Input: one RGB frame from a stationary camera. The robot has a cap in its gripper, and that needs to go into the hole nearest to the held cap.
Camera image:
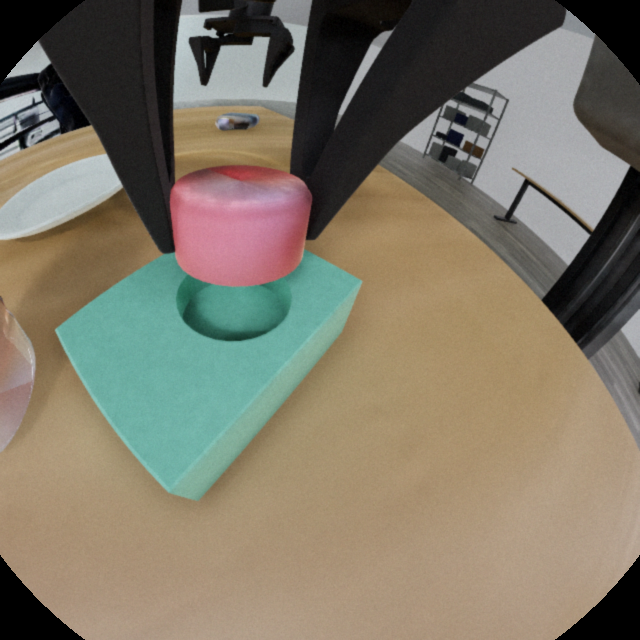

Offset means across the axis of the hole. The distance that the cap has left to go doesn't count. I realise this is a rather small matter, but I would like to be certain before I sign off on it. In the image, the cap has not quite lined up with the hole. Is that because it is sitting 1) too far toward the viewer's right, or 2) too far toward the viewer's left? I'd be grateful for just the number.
1
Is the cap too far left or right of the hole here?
right
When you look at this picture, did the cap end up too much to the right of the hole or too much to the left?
right
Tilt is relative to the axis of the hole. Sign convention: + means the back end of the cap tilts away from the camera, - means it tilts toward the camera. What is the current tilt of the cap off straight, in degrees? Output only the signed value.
+3.8
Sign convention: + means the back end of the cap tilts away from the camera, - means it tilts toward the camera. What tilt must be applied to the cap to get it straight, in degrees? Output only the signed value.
-3.8
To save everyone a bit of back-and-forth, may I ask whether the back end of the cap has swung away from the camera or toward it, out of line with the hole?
Away
